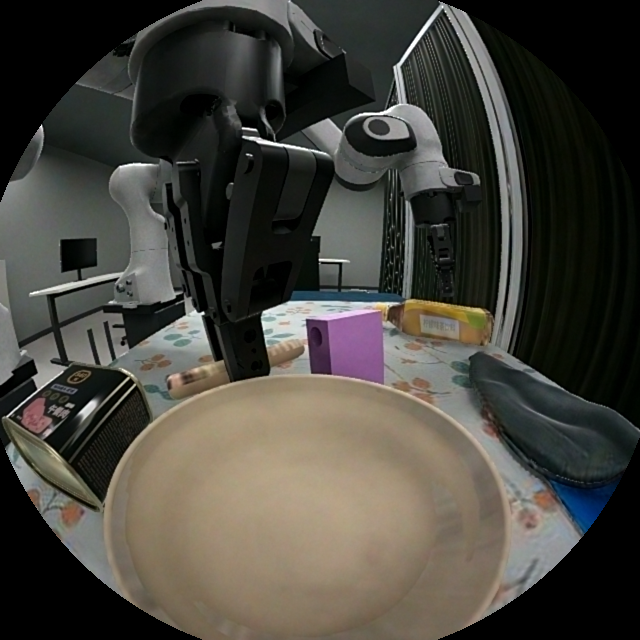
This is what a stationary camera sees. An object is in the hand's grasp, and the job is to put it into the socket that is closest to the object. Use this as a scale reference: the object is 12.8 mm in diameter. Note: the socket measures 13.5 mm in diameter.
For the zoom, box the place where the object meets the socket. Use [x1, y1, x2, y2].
[240, 300, 340, 400]
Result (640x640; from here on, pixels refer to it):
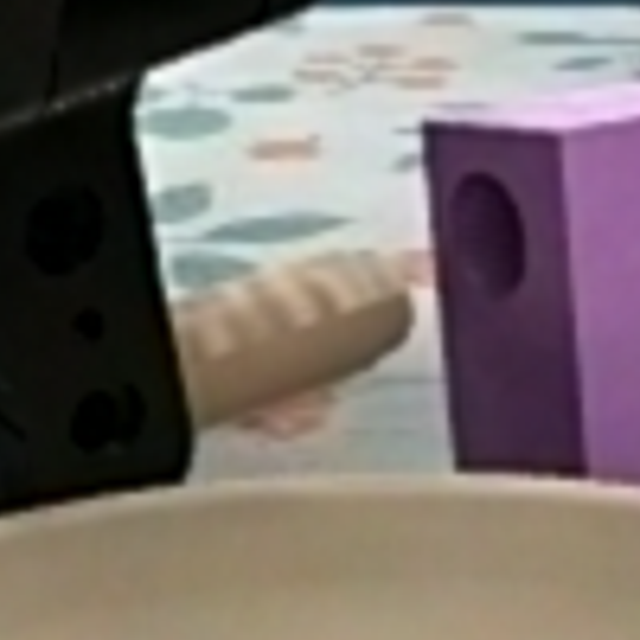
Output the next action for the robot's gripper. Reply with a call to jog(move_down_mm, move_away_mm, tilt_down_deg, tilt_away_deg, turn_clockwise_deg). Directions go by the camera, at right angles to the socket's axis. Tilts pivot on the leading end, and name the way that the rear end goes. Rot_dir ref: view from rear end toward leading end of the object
jog(-3.9, -7.6, -5, 9, 0)
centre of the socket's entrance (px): [486, 236]
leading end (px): [384, 298]
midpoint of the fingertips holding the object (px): [7, 409]
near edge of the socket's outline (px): [523, 226]
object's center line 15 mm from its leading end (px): [268, 338]
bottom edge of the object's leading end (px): [399, 349]
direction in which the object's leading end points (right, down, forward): [0.70, -0.19, 0.69]
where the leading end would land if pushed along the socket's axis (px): [456, 281]
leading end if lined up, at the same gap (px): [412, 252]
